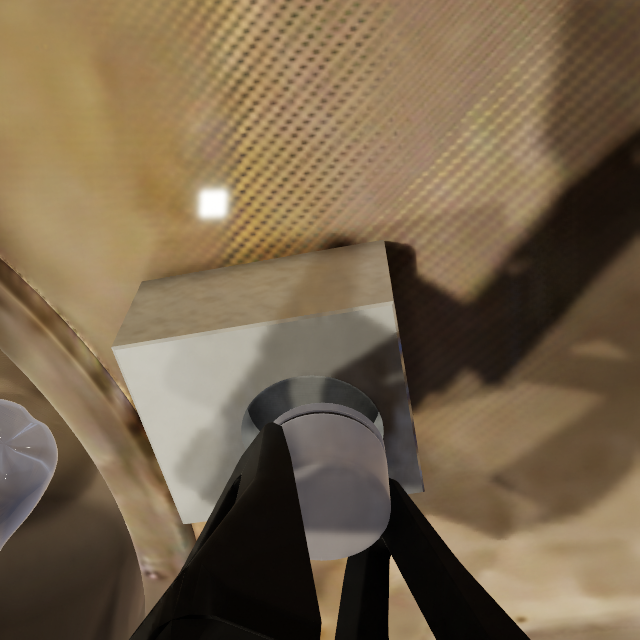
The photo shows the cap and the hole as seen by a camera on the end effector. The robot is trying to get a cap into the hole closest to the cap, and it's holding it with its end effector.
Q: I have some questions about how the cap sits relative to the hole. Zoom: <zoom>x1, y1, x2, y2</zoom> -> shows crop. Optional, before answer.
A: <zoom>220, 320, 480, 580</zoom>
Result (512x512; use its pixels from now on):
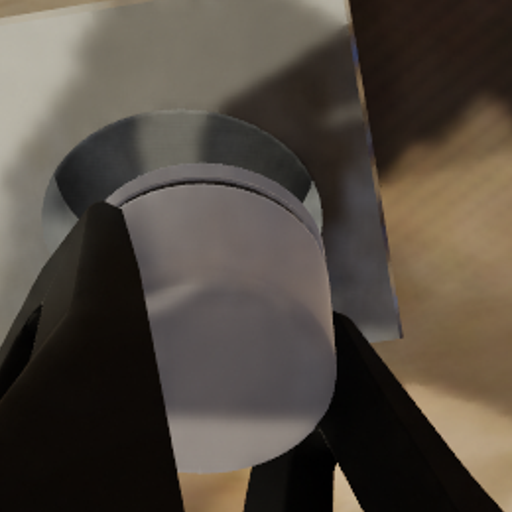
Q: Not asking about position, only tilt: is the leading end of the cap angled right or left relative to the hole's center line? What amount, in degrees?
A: 0°
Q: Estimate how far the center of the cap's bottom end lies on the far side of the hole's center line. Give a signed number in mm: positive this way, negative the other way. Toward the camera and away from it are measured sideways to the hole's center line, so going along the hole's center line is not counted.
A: 3.7
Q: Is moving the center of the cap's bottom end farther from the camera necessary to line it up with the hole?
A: No
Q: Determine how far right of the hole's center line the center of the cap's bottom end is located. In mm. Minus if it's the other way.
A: 2.8
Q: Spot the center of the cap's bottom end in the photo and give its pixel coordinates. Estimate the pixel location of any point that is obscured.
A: (203, 259)
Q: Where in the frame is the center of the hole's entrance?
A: (181, 223)
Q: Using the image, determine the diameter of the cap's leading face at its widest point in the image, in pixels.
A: 242 px
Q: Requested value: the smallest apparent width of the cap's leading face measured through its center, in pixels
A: 186 px
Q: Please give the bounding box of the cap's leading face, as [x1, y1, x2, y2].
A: [82, 162, 324, 348]
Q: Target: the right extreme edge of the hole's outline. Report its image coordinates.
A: (322, 226)
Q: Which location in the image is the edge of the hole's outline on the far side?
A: (180, 327)
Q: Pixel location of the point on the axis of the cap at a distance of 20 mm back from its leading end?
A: (200, 375)
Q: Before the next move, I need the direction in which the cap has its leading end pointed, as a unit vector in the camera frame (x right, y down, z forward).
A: [0.02, -0.51, 0.86]
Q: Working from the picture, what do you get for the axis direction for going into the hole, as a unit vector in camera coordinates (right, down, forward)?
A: [0.01, -0.51, 0.86]
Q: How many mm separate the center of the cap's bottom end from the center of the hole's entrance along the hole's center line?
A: 2.4 mm
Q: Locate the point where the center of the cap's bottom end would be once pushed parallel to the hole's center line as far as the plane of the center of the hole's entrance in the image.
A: (203, 246)
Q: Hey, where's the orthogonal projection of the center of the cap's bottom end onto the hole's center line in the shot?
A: (181, 236)
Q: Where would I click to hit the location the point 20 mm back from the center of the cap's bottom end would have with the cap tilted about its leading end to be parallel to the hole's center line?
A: (202, 376)
